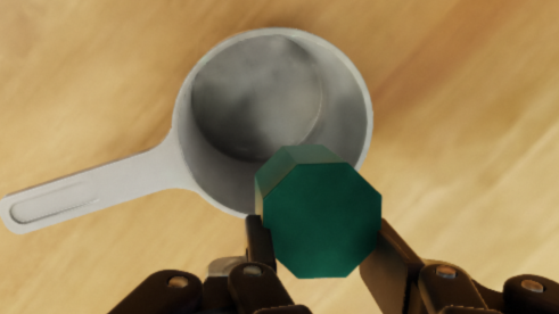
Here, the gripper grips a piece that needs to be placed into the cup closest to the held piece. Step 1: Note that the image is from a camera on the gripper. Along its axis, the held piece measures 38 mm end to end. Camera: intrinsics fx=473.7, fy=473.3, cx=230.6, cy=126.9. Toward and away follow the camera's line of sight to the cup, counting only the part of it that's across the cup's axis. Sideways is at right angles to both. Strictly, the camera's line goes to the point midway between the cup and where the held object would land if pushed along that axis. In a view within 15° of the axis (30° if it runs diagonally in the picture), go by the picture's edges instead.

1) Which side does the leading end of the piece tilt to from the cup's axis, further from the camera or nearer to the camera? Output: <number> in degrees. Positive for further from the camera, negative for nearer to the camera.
10
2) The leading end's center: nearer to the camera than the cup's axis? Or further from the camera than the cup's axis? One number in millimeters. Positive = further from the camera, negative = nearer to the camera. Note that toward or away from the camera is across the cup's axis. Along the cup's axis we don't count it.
20.4
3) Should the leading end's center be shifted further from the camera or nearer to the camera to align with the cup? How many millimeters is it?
Nearer, 20.4 mm
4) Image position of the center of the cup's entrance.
(273, 130)
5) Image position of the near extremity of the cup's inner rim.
(231, 45)
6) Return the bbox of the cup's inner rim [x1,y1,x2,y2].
[178, 34, 367, 216]
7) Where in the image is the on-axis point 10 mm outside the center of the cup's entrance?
(277, 137)
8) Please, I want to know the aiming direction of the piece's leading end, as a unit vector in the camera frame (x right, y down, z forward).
[-0.02, -0.11, 0.99]
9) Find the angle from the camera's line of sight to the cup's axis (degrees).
19°
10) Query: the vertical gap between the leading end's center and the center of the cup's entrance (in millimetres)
22.2 mm
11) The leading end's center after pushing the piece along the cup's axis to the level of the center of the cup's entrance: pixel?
(292, 170)
